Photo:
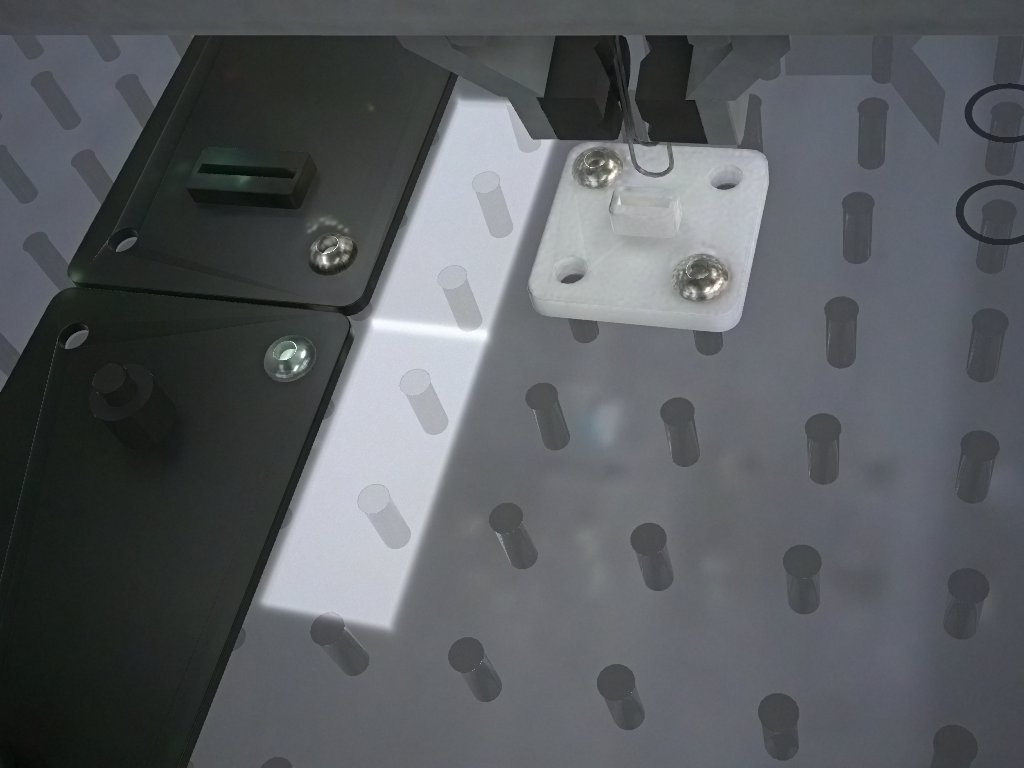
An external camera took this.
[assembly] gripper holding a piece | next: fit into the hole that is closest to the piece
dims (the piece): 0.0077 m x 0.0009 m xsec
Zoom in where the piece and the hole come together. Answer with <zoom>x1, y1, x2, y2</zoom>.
<zoom>540, 0, 780, 240</zoom>
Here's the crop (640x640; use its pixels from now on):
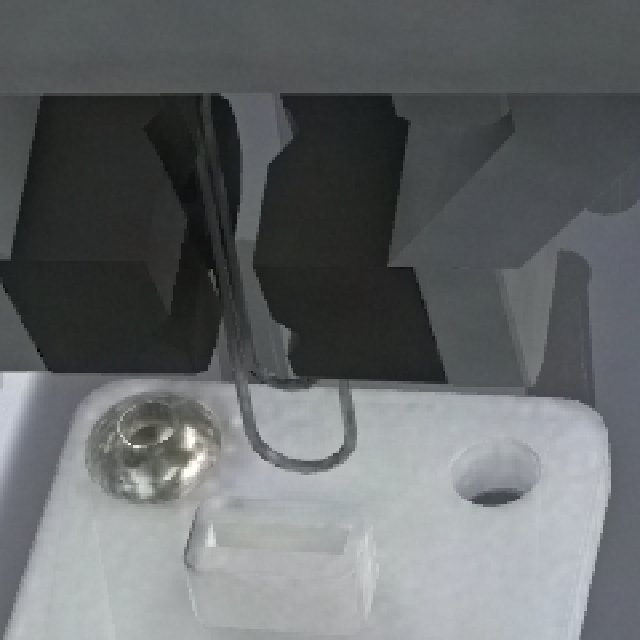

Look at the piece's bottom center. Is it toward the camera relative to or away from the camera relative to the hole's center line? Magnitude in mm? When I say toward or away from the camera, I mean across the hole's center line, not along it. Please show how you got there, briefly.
Bottom at (307, 472), hole at (275, 535)
Gap along the axis ≈ 7.5 mm
Pushed straight in, it lands at (320, 546)
Its miss has a component of 18.4 px toward the camera
Scale that way ≈ 10.78 px/mm
Offset = 18.4 / 10.78 = 1.7 mm
Answer: 1.7 mm toward

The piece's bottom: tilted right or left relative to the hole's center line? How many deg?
0°

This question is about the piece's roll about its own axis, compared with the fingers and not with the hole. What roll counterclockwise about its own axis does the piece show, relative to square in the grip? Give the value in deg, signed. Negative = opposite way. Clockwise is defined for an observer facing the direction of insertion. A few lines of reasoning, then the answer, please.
Across its bottom, its midline runs from (265, 470) to (349, 473)
Square in the fingers, that would run from (265, 470) to (349, 473)
So it's rolled about 0°
Answer: 0

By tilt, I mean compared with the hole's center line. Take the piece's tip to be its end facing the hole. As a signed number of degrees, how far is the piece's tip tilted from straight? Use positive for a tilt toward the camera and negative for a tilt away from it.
+2°

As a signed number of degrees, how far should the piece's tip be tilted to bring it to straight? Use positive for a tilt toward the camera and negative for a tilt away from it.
-2°

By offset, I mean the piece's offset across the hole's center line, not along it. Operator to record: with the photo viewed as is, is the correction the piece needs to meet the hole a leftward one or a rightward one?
Leftward

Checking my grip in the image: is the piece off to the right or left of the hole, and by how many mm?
Right, 2.9 mm
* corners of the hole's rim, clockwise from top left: (211, 519), (348, 527), (341, 552), (204, 544)
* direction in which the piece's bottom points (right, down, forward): [0.22, 0.57, 0.79]
